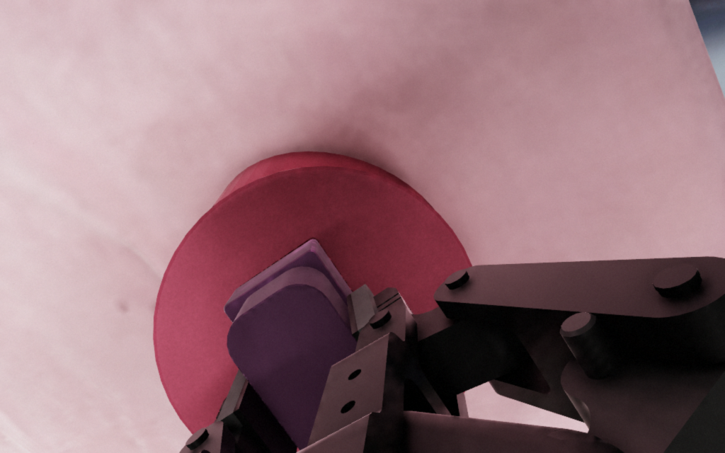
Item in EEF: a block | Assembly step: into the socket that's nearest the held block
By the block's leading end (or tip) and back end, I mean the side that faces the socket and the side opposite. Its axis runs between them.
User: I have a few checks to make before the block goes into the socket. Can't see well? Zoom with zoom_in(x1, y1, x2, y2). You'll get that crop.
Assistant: zoom_in(140, 93, 500, 453)
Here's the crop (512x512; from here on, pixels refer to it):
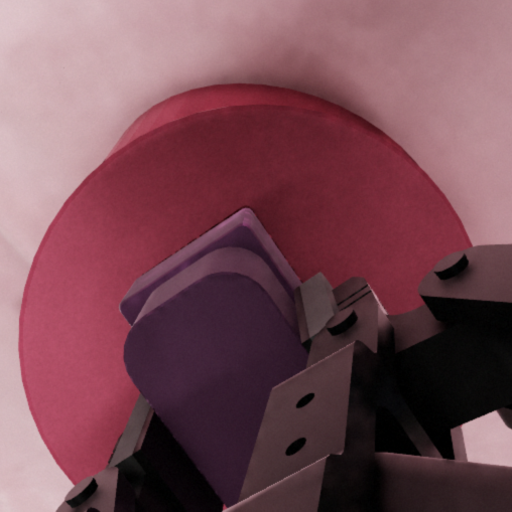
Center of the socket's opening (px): x=263, y=339
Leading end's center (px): x=268, y=354
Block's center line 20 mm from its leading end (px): x=268, y=389
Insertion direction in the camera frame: [-0.14, -0.11, 0.98]
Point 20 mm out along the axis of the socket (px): x=269, y=364
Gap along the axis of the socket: 29.7 mm
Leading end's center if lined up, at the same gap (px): x=272, y=379
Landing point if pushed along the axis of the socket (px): x=259, y=318
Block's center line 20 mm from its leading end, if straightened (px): x=276, y=386
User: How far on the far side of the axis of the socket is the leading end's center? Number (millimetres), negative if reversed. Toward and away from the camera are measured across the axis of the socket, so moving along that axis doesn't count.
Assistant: -6.0
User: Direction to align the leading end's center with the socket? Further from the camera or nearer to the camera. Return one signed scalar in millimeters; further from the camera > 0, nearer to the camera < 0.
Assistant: +6.0
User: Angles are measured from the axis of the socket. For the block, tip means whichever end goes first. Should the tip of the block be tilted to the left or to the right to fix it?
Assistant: The tip should be tilted to the left.
